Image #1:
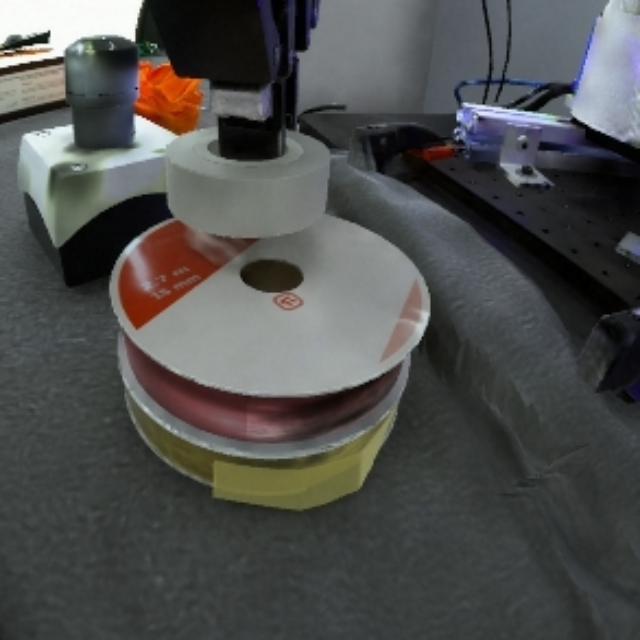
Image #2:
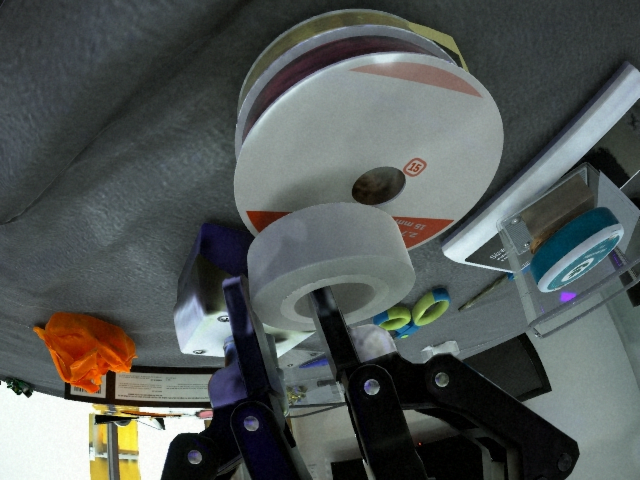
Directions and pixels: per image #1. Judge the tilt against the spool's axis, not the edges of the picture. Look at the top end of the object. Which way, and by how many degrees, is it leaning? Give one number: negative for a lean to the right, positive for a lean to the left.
+2°
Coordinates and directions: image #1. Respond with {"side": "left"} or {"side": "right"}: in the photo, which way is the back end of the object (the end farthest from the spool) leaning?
{"side": "left"}
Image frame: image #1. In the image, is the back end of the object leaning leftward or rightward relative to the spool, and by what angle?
Leftward, 2°
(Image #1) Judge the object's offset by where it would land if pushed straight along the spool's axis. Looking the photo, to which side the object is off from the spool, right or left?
Left
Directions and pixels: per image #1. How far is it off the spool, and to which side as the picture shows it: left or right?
9.4 mm to the left
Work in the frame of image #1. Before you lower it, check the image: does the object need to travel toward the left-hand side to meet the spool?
No
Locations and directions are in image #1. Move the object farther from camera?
No
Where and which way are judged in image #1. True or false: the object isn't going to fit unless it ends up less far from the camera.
True
